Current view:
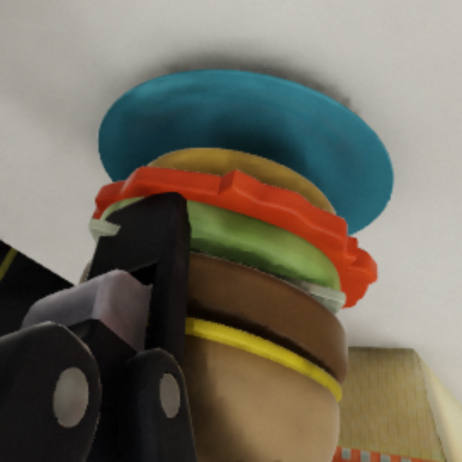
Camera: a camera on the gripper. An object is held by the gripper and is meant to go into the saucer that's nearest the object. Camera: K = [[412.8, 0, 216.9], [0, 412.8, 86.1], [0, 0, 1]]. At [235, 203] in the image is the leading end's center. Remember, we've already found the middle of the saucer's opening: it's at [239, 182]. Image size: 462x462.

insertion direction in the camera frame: [0.18, -0.69, 0.70]
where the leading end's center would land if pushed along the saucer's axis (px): [240, 173]
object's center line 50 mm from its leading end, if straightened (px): [201, 398]
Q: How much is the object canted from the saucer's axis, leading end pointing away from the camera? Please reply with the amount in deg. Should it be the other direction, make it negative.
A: -0.7
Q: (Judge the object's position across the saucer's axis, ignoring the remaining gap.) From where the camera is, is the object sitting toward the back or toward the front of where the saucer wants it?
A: front
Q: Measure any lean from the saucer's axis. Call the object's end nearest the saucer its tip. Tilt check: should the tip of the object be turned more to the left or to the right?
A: left
